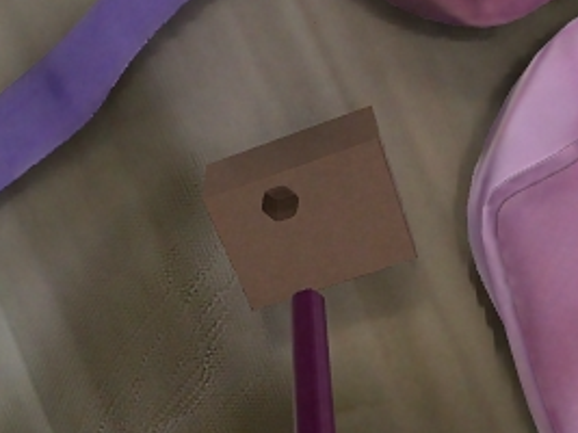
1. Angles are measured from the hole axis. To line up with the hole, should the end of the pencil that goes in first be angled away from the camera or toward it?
away

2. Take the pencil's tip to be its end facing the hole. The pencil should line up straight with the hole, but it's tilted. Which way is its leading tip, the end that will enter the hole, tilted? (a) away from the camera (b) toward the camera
b

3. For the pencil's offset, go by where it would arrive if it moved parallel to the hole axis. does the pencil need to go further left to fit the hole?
yes

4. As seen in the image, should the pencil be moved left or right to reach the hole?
Left

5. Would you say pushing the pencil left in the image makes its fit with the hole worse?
No

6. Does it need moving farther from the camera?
No.

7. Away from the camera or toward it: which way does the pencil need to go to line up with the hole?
toward
